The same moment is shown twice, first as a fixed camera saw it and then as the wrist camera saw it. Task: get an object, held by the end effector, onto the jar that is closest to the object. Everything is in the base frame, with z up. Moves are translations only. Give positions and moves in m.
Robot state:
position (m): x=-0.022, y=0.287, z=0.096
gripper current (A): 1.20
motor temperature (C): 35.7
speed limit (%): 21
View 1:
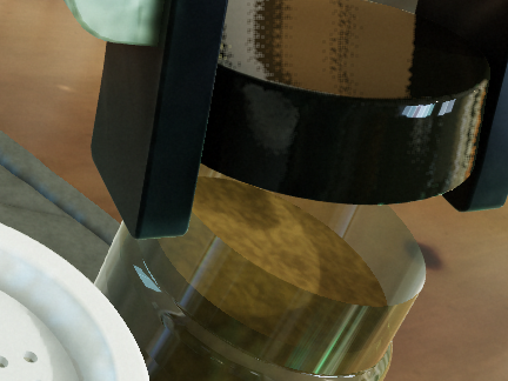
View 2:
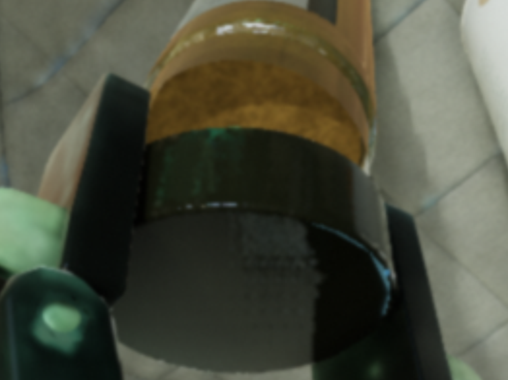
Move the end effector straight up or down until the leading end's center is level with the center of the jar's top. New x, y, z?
x=-0.022, y=0.287, z=0.075

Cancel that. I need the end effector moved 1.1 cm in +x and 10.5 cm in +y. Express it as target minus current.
x=0.011, y=0.105, z=0.000
